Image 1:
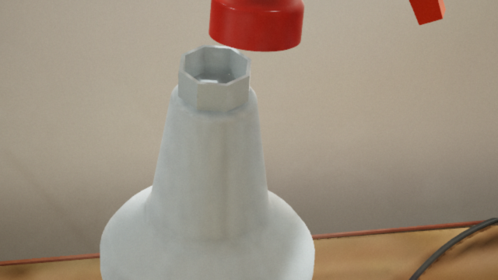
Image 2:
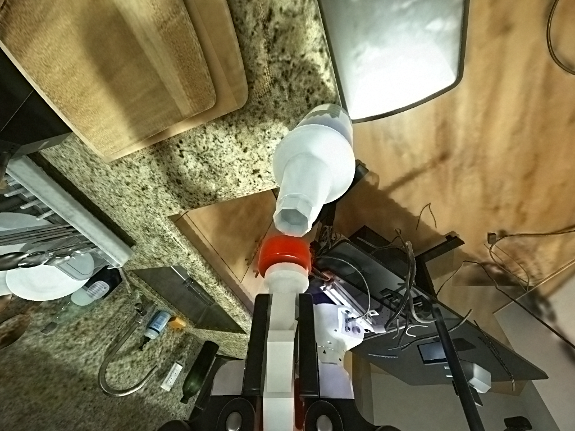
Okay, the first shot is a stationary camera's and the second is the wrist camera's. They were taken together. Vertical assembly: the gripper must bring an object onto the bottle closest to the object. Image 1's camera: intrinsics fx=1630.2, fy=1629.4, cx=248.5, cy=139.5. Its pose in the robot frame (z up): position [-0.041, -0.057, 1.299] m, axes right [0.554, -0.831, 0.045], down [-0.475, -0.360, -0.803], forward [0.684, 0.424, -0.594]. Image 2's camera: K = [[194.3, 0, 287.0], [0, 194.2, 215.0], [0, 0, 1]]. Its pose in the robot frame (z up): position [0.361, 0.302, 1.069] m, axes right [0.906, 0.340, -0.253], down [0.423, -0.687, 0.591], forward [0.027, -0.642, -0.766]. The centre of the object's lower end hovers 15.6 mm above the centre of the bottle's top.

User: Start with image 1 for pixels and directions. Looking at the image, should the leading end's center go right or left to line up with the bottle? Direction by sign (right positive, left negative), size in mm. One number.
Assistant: -14
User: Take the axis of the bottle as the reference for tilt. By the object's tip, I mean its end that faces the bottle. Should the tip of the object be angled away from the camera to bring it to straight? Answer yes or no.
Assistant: yes
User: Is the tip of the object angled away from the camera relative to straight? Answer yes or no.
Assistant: no
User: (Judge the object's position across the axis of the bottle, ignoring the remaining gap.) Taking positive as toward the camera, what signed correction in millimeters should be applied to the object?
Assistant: -4 mm
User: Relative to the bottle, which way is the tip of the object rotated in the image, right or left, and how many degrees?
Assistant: Left, 2.0 degrees
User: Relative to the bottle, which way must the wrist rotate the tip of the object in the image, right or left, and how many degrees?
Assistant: Right, 2.0 degrees
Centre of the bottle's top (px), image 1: (215, 64)
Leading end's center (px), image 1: (254, 35)
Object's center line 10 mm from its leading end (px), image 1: (257, 9)
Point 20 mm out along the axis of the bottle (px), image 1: (217, 18)
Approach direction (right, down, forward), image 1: [-0.04, 0.80, 0.59]
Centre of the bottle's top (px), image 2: (291, 222)
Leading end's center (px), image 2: (285, 253)
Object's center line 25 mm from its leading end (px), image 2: (284, 286)
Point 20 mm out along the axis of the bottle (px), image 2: (283, 243)
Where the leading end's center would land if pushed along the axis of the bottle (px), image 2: (290, 237)
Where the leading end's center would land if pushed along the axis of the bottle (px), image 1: (252, 72)
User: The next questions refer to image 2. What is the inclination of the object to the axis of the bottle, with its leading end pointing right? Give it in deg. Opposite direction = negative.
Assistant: -13.3
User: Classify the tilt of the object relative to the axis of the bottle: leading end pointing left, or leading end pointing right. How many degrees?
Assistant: 13.3° left
